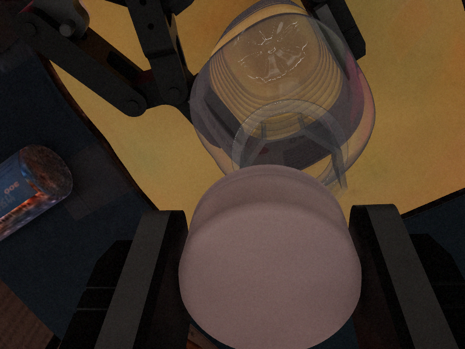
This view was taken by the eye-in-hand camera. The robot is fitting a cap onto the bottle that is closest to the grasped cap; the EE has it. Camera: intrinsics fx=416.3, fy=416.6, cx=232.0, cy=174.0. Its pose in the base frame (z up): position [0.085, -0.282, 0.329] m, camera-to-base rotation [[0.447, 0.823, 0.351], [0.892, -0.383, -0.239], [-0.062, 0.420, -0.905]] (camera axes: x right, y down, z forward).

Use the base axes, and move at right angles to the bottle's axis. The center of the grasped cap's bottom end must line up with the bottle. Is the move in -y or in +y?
+y
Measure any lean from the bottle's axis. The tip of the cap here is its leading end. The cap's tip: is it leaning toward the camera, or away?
away
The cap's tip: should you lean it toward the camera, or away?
toward
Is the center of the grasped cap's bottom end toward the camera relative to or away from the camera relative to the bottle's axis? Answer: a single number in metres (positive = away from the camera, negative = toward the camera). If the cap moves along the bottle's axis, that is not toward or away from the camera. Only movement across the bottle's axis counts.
0.0030
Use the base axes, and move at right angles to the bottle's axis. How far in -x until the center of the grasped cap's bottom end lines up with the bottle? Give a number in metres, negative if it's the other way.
0.0006
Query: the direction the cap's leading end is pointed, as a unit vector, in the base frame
[0.03, -0.01, -1.00]
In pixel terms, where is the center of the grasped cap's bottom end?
(267, 235)
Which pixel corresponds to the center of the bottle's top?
(293, 180)
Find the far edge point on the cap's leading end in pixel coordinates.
(274, 297)
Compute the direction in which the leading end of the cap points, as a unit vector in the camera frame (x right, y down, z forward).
[0.06, -0.39, 0.92]
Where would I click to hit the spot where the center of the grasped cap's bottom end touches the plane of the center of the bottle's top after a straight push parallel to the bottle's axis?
(266, 194)
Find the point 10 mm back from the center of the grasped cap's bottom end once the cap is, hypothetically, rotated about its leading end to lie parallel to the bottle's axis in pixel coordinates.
(268, 265)
